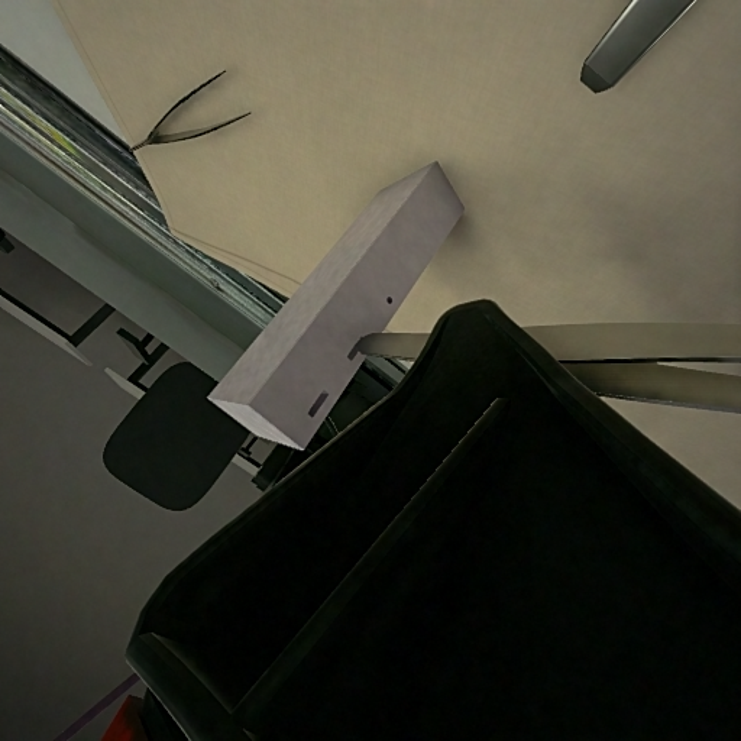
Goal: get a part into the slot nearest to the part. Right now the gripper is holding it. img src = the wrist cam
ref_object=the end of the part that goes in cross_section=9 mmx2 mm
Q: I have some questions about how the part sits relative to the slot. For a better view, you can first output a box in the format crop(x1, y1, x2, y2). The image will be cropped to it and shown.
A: crop(290, 280, 440, 430)
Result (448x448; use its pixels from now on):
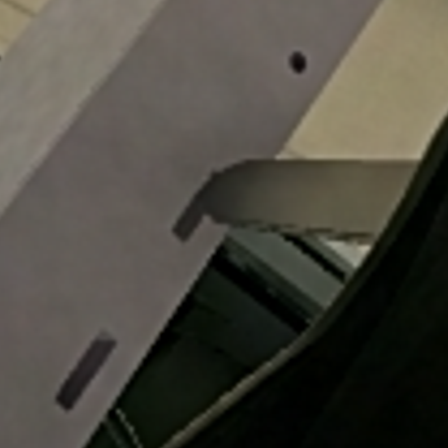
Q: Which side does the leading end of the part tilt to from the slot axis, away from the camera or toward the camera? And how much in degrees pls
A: 2° away
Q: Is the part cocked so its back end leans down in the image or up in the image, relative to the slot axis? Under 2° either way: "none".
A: down
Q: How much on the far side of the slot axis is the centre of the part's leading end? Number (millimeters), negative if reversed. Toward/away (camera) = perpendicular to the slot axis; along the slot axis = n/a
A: -2.8
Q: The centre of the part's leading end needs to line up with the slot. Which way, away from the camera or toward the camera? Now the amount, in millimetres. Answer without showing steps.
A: 2.8 mm away
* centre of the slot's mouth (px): (199, 206)
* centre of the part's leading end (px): (208, 189)
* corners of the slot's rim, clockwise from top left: (213, 167), (227, 183), (184, 245), (169, 230)
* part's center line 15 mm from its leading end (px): (295, 196)
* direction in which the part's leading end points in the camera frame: [-0.60, -0.10, 0.79]
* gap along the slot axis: 5.7 mm
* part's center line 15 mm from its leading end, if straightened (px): (299, 182)
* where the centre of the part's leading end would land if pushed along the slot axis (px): (178, 191)
